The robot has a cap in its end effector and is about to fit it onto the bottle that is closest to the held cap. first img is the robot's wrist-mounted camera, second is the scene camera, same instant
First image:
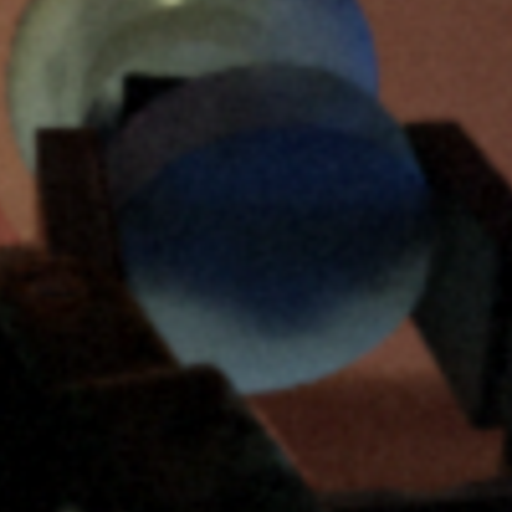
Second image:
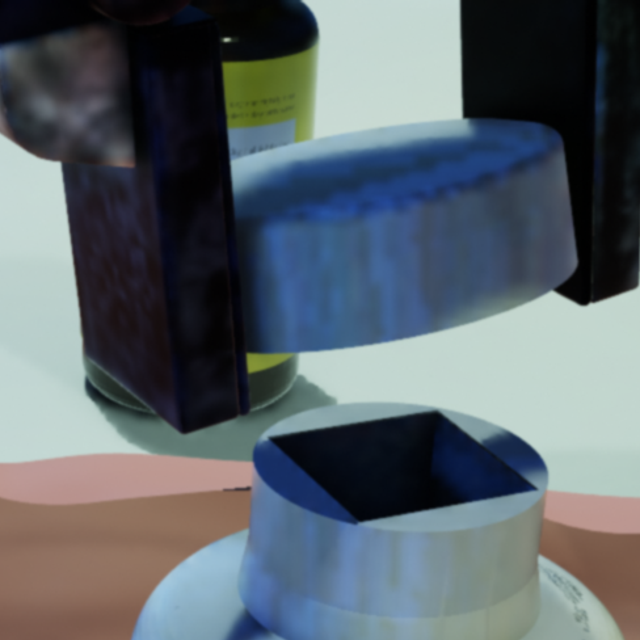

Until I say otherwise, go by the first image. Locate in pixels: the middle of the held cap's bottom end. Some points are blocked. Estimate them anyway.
(252, 204)
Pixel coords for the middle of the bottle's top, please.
(195, 153)
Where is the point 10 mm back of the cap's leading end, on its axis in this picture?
(267, 258)
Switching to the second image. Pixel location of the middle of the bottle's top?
(400, 462)
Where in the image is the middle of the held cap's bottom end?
(375, 290)
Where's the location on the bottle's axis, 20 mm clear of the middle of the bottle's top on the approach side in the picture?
(416, 281)
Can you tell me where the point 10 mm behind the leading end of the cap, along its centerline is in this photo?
(358, 188)
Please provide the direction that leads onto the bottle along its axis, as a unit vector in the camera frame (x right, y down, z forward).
[-0.06, 0.86, 0.51]
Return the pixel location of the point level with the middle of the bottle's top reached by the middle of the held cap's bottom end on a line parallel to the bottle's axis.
(360, 481)
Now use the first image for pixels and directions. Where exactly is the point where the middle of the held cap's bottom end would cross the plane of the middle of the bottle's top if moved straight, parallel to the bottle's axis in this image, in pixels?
(243, 140)
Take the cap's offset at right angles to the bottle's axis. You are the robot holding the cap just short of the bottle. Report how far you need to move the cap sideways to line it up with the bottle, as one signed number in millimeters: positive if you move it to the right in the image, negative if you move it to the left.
-6.4 mm
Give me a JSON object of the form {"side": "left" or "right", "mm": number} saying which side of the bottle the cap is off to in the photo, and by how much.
{"side": "right", "mm": 6.4}
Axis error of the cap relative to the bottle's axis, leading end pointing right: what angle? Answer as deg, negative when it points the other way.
-5
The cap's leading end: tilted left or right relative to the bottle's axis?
left
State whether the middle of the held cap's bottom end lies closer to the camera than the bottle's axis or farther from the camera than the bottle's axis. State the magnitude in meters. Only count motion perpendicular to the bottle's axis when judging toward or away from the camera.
closer, 0.0011 m
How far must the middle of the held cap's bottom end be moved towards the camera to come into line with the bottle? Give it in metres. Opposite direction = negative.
-0.0011
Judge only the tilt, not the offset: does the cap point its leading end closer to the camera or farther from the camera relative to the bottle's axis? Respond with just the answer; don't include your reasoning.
closer
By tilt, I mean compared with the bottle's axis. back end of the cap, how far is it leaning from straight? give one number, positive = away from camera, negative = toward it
+14°
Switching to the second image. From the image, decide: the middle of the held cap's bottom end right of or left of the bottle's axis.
left
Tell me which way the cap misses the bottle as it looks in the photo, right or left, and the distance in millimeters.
Left, 4.0 millimeters
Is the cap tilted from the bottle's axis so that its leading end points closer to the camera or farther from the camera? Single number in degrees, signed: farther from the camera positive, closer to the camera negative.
-7
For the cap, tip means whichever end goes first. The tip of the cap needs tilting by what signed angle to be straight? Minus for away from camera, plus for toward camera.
-7°
